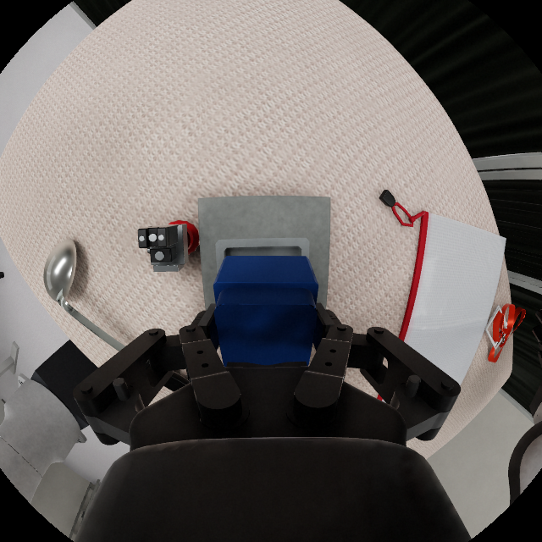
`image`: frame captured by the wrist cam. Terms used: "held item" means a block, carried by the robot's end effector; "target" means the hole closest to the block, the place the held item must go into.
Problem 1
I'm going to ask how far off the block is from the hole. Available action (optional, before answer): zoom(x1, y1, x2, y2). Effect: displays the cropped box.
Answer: zoom(210, 200, 370, 360)
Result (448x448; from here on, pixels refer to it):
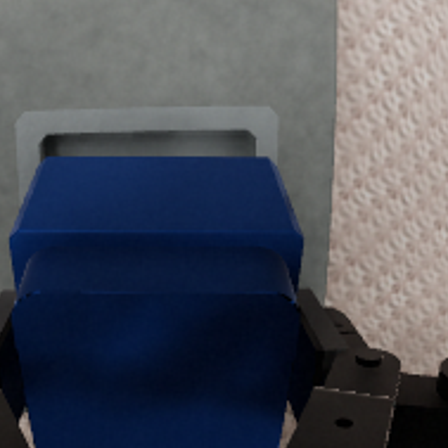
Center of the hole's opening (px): [150, 239]
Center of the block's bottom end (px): [157, 260]
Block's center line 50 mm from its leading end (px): [156, 393]
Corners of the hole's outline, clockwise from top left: [38, 134], [256, 129], [250, 332], [52, 340]
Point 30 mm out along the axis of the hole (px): [157, 277]
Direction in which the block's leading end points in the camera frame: [-0.01, -0.46, 0.89]
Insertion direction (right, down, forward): [-0.09, -0.25, 0.96]
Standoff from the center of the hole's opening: 16.4 mm
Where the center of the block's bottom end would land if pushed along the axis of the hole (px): [153, 241]
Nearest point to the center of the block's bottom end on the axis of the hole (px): [154, 258]
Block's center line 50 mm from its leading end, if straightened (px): [175, 347]

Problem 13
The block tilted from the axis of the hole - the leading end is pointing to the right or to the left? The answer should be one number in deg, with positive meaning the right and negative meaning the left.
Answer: 7

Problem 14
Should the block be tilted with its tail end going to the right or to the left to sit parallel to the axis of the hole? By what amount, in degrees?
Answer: Right, 7°

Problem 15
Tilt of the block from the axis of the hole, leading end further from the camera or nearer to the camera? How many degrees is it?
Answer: Nearer, 12°

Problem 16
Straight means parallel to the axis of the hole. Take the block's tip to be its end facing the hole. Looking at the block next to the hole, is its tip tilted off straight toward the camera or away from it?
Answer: Its tip is tilted off toward the camera.
